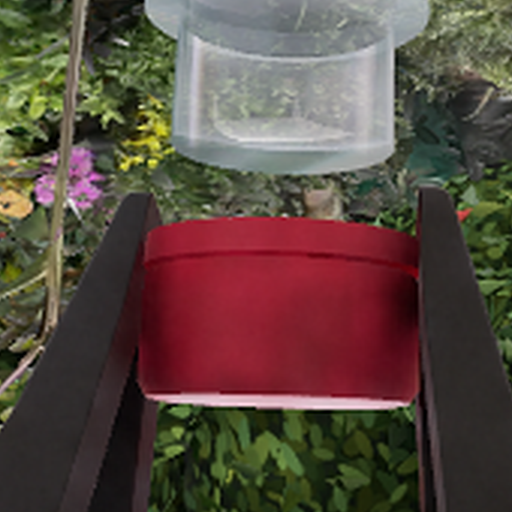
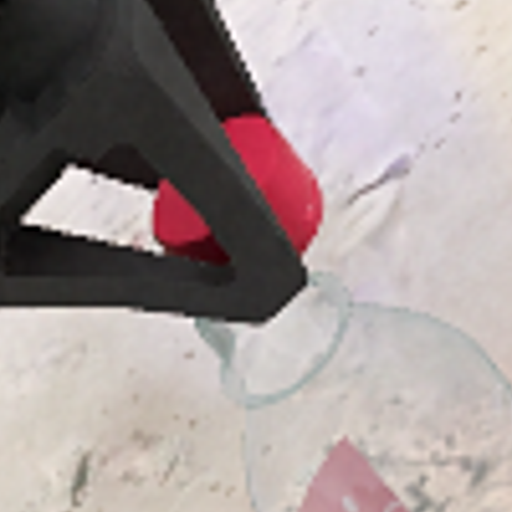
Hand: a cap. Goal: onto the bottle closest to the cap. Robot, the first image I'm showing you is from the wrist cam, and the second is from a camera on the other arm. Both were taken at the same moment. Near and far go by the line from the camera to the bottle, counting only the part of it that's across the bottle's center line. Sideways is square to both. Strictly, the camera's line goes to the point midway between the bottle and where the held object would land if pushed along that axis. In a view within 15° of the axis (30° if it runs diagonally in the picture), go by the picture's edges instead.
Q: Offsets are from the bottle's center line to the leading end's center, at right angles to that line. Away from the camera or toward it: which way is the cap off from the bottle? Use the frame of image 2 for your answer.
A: toward
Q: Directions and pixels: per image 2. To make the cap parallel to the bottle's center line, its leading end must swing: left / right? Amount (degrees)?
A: Right, 1°
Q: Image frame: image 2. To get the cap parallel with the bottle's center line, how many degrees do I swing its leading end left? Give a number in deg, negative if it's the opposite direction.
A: -1
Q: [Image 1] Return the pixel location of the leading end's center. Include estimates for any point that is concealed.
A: (282, 242)
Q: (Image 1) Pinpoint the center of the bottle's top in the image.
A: (281, 147)
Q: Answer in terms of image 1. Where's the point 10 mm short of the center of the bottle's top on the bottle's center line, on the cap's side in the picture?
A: (278, 237)
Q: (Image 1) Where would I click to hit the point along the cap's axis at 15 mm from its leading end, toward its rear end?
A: (278, 375)
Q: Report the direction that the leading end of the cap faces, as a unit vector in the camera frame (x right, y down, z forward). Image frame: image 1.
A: [0.03, -0.94, 0.33]
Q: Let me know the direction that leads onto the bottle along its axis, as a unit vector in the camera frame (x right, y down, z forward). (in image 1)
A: [0.03, -0.94, 0.35]
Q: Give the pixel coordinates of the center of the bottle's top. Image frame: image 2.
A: (242, 290)
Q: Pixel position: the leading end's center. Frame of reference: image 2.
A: (257, 240)
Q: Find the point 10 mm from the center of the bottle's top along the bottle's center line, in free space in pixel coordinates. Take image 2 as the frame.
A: (216, 258)
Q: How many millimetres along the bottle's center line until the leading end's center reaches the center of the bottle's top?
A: 8.8 mm
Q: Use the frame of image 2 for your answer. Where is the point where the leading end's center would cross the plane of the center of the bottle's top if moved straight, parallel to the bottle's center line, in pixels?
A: (280, 268)
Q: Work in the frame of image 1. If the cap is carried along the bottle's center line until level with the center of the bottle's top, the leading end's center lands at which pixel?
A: (285, 168)
